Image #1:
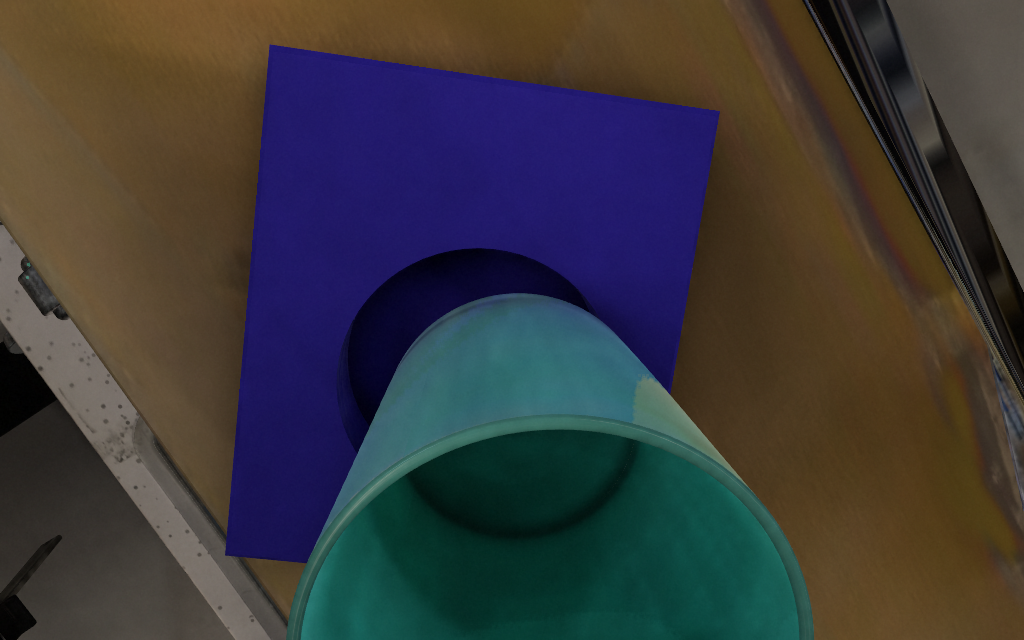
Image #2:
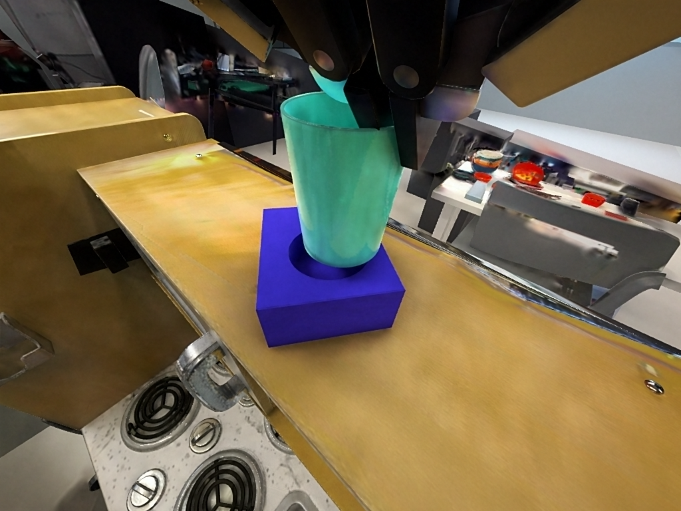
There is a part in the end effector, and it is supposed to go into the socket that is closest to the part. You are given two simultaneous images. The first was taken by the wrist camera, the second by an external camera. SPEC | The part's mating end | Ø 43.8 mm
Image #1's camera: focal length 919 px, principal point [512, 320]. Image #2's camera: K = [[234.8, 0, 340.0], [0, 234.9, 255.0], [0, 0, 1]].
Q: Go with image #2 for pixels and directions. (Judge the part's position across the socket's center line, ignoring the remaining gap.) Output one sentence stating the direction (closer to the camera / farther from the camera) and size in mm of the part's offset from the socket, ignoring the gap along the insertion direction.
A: The part is 1.1 mm closer to the camera.
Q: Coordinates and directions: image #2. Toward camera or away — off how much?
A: 1.1 mm toward the camera.
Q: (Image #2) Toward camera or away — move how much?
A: 1.1 mm away from the camera.
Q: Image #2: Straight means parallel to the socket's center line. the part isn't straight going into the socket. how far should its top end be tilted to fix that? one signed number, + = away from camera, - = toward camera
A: +2°
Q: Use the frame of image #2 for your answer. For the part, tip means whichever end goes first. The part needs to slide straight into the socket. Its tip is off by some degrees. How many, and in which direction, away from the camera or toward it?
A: 2 degrees, away from the camera.
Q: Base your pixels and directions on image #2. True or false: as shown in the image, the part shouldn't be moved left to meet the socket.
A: False
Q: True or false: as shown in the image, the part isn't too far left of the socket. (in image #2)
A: True
